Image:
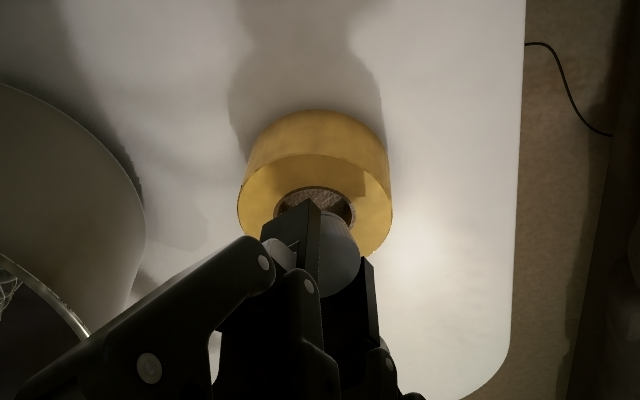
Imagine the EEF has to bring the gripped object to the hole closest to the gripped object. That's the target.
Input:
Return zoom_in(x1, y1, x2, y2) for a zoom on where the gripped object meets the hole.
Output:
zoom_in(230, 140, 390, 300)
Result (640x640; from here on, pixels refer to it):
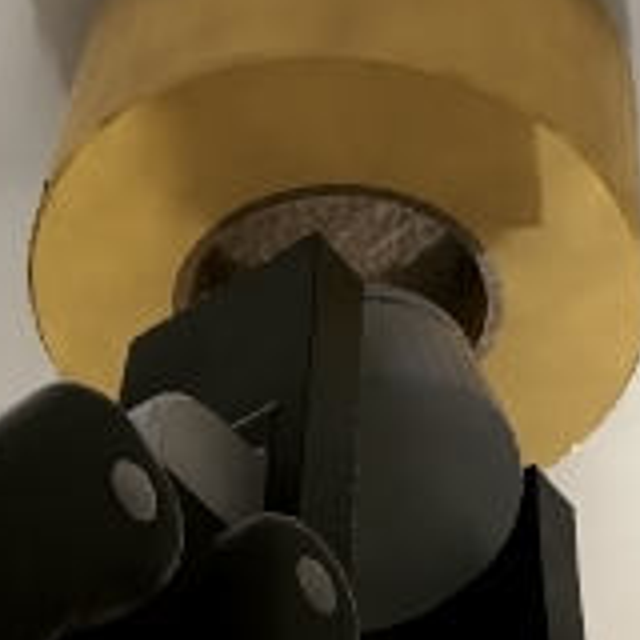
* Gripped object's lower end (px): (330, 414)
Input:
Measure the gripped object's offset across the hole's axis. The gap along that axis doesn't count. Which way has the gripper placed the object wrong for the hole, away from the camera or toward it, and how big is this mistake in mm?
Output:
Toward the camera, 0.9 mm.
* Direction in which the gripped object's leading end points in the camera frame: [-0.20, -0.45, 0.87]
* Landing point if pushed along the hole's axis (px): (341, 303)
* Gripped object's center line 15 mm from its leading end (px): (362, 505)
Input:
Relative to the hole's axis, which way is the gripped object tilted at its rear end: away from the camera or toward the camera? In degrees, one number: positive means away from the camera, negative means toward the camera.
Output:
-13.2
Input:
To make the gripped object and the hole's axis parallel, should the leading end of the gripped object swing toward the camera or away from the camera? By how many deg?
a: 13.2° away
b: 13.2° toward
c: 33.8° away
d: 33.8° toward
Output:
b
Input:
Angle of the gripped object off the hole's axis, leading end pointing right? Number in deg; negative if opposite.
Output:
-14.1
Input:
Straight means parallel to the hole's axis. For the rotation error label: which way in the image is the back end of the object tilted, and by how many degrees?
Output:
Right, 14.1°
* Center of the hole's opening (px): (336, 309)
